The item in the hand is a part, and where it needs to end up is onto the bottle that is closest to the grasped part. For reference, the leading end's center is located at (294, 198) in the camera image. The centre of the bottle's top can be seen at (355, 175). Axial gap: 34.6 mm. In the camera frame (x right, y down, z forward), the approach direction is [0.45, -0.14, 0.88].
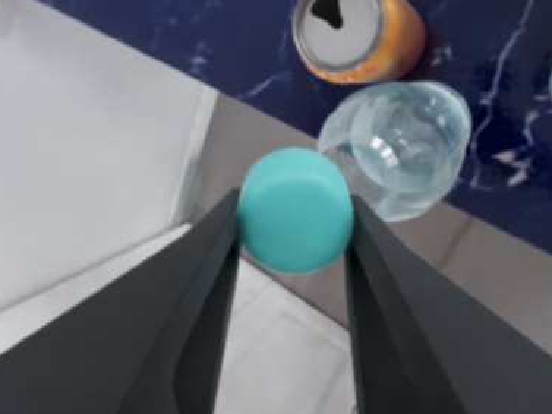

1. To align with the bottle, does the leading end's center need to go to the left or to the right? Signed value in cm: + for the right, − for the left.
+0.79
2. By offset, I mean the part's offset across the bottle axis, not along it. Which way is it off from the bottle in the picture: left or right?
Left
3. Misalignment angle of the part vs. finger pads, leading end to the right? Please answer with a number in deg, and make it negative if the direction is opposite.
-1
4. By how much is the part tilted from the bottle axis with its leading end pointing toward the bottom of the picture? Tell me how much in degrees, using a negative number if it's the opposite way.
-7
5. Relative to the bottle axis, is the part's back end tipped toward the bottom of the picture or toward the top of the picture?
down
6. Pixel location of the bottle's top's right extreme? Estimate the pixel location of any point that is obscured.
(401, 180)
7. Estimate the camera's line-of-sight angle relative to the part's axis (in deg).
25°
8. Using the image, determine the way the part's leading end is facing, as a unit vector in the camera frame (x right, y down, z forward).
[0.02, -0.28, 0.96]
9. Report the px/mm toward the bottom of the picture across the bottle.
2.7
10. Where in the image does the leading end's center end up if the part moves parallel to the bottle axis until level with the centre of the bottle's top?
(334, 173)
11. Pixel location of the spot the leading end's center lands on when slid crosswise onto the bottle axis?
(319, 201)
